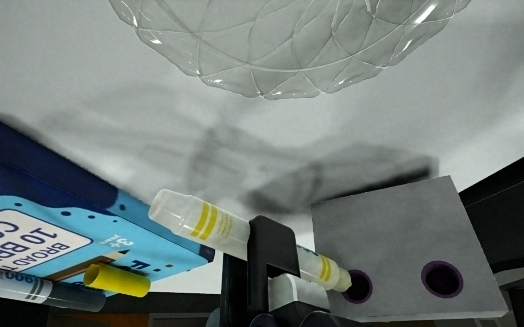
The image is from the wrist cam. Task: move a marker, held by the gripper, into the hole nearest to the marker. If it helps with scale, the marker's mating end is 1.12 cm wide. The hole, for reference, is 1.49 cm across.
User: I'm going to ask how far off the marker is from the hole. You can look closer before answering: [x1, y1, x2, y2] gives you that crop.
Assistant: [270, 217, 380, 327]
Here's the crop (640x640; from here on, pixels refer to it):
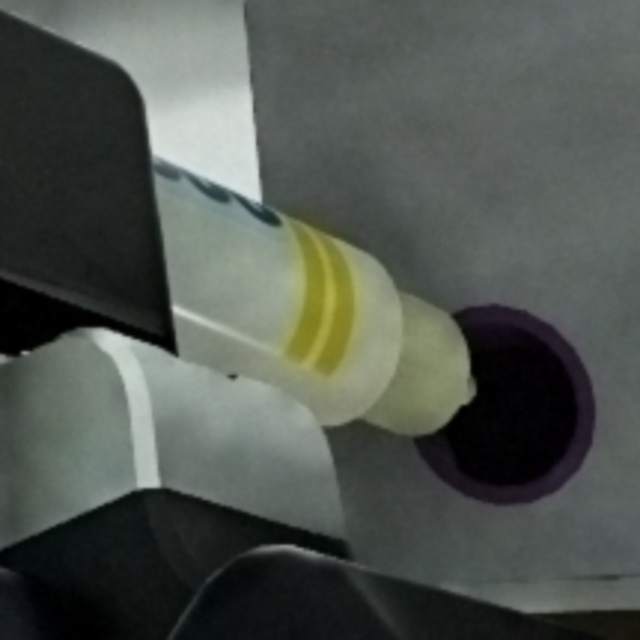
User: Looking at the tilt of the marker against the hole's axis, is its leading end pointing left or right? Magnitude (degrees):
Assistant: 22 degrees right
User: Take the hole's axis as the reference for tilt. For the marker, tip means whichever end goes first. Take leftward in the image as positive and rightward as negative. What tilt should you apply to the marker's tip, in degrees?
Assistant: 22°
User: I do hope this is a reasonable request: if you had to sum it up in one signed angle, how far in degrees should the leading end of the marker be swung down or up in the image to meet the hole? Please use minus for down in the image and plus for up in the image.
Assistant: +5°
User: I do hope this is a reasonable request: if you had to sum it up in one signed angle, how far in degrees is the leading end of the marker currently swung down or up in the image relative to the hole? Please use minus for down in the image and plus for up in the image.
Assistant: -5°
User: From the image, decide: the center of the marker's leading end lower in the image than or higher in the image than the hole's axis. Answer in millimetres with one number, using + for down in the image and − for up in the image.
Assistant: 1
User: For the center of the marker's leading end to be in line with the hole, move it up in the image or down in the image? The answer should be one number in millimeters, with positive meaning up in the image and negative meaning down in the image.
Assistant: 1
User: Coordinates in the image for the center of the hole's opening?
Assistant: (496, 402)
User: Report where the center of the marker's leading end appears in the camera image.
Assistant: (468, 390)
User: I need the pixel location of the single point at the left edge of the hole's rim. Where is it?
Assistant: (419, 410)
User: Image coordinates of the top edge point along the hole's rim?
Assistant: (482, 322)
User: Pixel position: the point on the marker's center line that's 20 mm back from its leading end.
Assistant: (327, 331)
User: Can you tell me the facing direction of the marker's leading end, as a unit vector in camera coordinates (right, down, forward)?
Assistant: [0.75, 0.46, 0.47]
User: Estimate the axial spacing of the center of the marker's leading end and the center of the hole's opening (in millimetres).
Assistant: 12
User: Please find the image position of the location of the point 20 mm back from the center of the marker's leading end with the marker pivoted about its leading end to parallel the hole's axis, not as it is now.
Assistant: (412, 339)
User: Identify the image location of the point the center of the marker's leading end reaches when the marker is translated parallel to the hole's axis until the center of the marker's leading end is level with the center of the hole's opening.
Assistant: (497, 417)
